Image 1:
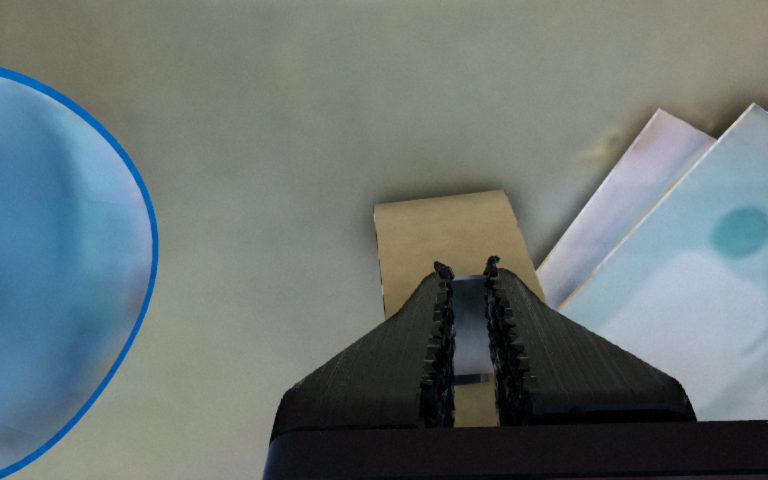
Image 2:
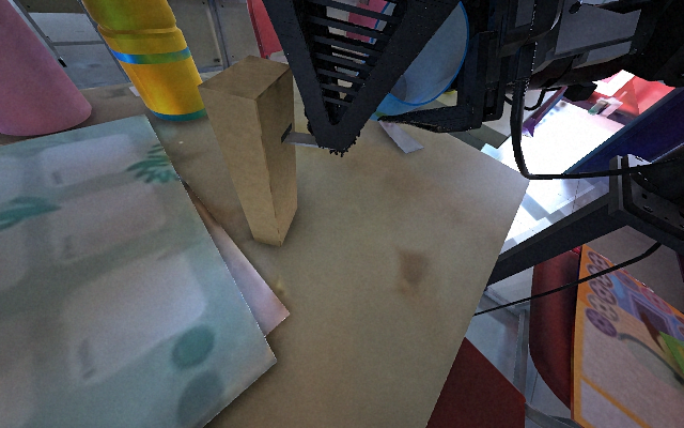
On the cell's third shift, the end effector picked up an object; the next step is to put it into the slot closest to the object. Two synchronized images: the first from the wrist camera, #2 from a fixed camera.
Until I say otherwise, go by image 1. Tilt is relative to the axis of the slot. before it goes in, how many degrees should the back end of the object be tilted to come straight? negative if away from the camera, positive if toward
-7°
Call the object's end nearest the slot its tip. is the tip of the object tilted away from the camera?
yes
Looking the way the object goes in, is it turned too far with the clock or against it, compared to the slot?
With it
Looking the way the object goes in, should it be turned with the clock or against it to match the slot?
Against it
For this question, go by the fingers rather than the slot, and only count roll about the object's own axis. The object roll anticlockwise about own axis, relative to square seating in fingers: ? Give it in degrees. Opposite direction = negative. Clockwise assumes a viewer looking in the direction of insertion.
2
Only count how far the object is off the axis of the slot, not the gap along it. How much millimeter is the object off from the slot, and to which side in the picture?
5.4 mm to the right
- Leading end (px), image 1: (473, 372)
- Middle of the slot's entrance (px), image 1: (452, 380)
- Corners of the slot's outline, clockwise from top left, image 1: (421, 378), (480, 371), (482, 381), (423, 388)
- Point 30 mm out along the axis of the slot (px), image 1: (445, 280)
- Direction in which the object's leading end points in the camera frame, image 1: [0.10, 0.76, 0.64]
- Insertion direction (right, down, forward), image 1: [0.09, 0.83, 0.54]
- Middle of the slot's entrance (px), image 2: (286, 132)
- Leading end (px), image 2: (287, 137)
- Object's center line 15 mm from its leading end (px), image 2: (313, 140)
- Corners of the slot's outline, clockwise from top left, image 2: (290, 123), (290, 129), (282, 142), (282, 136)
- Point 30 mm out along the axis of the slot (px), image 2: (336, 144)
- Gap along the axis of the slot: 2.4 mm
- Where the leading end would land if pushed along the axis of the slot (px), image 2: (283, 136)
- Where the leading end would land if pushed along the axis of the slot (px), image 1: (474, 379)
